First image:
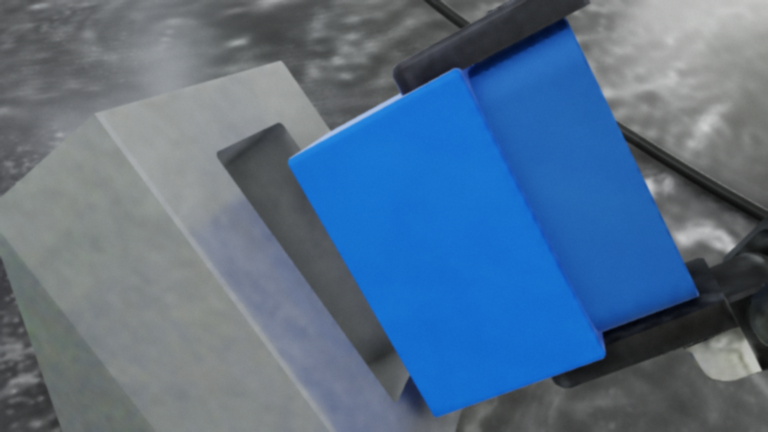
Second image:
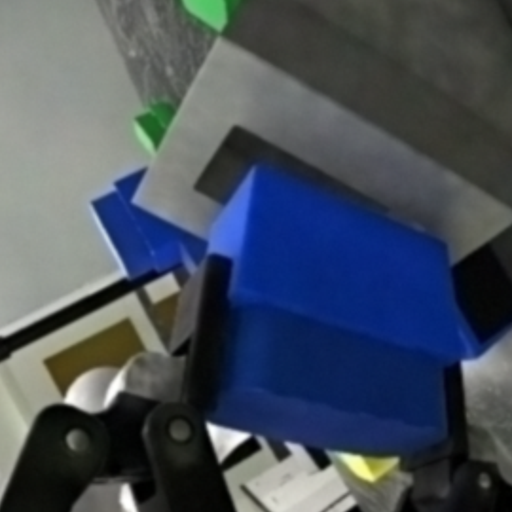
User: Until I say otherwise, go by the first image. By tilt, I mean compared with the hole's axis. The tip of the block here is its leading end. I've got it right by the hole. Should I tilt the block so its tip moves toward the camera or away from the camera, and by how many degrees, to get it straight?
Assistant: Tip away from the camera, 5°
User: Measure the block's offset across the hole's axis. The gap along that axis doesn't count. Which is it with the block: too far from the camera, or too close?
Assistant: Too far from the camera, 2.9 mm.
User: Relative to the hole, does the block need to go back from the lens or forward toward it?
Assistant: Forward toward the lens, 2.9 mm.
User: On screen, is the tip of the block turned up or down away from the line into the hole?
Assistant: up
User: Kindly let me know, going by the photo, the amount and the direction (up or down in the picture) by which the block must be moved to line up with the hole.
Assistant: Up, 8.1 mm
